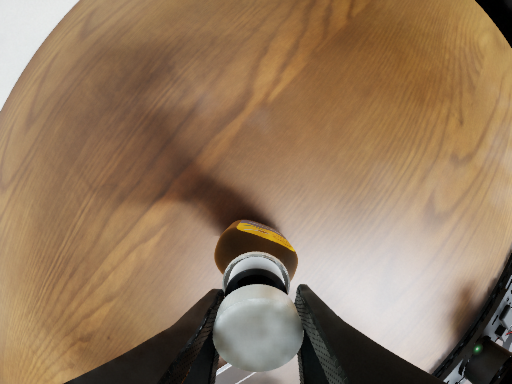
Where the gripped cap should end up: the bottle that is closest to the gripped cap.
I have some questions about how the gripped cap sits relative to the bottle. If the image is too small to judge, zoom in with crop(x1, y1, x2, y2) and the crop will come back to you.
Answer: crop(210, 240, 350, 380)
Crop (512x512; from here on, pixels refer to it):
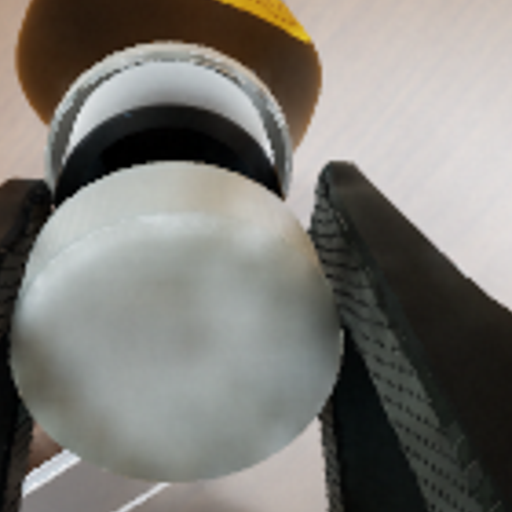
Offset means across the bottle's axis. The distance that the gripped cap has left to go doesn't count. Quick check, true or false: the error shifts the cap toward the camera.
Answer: False
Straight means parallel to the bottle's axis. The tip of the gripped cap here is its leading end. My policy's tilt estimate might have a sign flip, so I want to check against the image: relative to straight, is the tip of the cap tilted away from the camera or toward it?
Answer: The tip is tilted away from the camera.
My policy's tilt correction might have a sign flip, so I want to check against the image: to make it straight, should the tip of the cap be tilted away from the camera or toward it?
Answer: The tip should be tilted toward the camera.
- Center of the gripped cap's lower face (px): (173, 297)
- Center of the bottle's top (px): (168, 211)
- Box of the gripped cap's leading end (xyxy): [25, 161, 321, 416]
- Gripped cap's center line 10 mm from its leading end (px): (175, 343)
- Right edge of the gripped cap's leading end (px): (321, 292)
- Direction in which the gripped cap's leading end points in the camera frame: [-0.01, 0.09, 1.00]
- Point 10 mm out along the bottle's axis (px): (168, 253)
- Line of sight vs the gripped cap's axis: 26 degrees
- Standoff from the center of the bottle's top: 6 mm
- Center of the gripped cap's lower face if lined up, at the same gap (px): (168, 238)
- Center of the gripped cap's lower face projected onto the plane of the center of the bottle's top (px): (173, 269)
